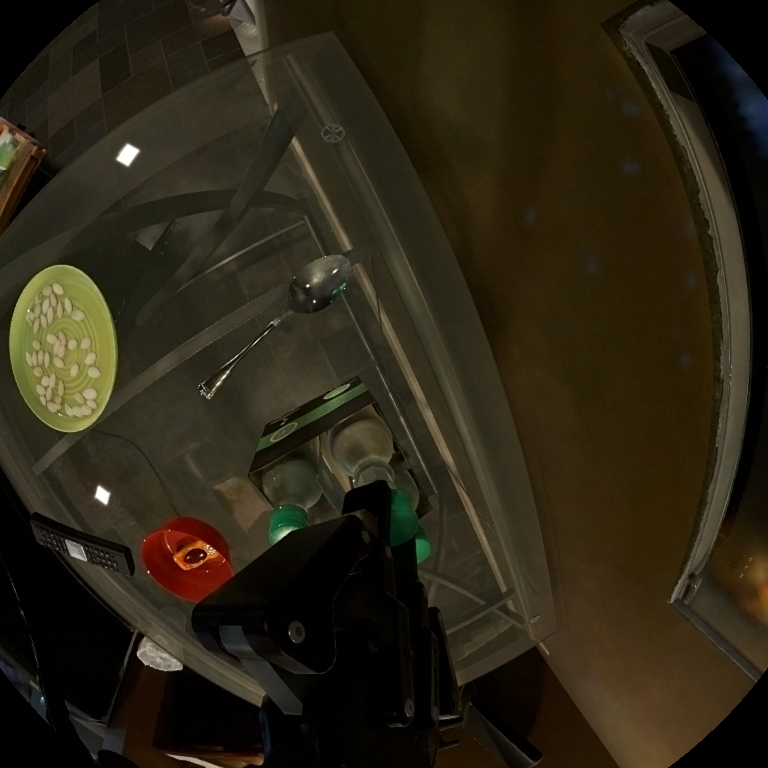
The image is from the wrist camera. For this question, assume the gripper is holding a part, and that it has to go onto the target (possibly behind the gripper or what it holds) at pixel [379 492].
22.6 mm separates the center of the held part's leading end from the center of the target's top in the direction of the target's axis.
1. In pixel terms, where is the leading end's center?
(385, 508)

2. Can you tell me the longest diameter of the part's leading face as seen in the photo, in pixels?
50 px

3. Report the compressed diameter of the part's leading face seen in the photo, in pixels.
37 px

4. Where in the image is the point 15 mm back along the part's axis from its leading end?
(392, 527)

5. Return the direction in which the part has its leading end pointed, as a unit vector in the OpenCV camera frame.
[-0.22, -0.30, 0.93]

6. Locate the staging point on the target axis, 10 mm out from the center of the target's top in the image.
(382, 501)

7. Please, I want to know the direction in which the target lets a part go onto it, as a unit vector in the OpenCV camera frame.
[-0.21, -0.23, 0.95]

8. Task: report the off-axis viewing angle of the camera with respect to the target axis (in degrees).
34 degrees

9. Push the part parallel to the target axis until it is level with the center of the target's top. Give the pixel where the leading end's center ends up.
(376, 485)

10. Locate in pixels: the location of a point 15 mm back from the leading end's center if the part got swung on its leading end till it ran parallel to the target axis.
(392, 525)

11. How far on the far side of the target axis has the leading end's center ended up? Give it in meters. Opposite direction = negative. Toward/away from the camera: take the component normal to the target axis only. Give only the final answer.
-0.005

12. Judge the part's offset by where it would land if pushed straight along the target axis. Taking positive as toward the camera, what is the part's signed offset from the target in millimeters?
+5 mm

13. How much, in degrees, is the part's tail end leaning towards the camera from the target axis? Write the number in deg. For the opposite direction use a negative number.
-4
